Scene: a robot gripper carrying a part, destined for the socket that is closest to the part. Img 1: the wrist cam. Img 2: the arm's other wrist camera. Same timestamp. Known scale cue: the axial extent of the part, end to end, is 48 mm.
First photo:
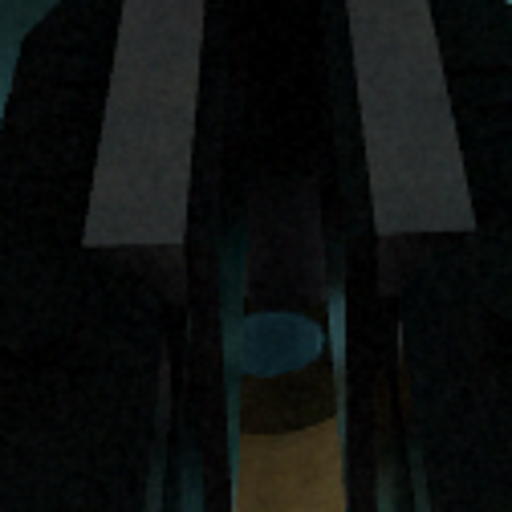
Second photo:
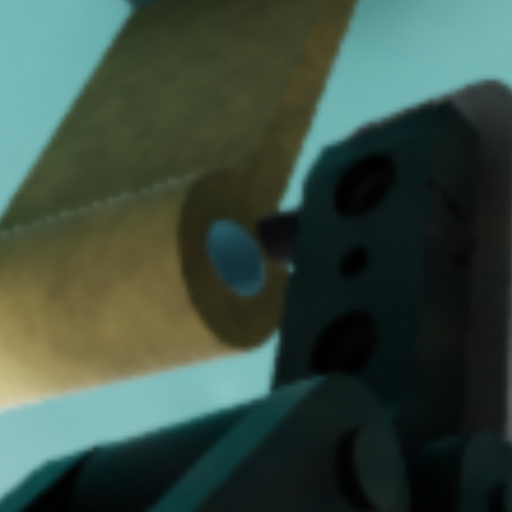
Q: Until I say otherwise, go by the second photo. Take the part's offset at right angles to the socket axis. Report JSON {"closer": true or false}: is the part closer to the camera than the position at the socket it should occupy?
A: {"closer": false}
